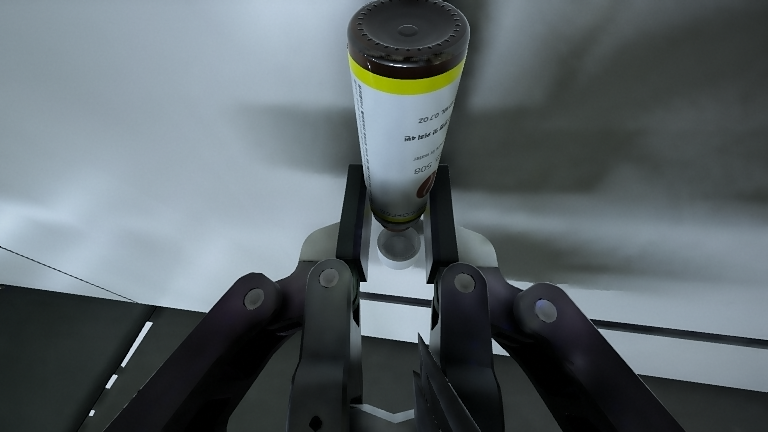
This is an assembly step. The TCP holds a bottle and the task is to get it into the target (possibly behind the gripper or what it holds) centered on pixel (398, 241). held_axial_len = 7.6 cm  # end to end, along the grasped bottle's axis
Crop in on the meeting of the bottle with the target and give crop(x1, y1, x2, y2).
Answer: crop(270, 50, 510, 290)
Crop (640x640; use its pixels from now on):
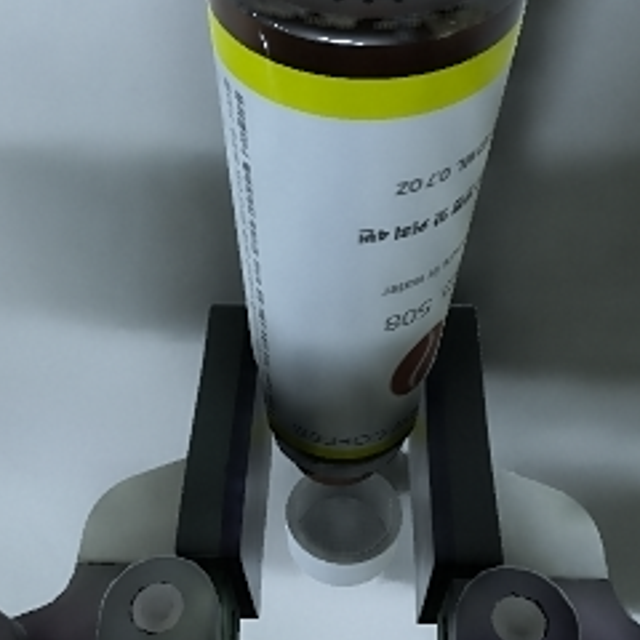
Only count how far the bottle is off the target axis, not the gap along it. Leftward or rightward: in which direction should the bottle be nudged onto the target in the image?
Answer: Rightward
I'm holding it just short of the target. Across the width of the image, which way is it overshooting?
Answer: To the left.
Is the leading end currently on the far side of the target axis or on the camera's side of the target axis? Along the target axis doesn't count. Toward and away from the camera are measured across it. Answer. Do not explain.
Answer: Far side
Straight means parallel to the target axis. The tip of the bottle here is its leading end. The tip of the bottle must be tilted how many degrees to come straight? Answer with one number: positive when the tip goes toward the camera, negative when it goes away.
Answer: +7°
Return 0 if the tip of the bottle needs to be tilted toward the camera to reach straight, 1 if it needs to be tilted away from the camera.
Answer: 0
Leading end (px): (338, 442)
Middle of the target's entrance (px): (343, 511)
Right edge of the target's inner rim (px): (392, 515)
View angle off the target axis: 31°
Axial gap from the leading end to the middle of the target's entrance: 18.2 mm
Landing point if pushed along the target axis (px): (334, 500)
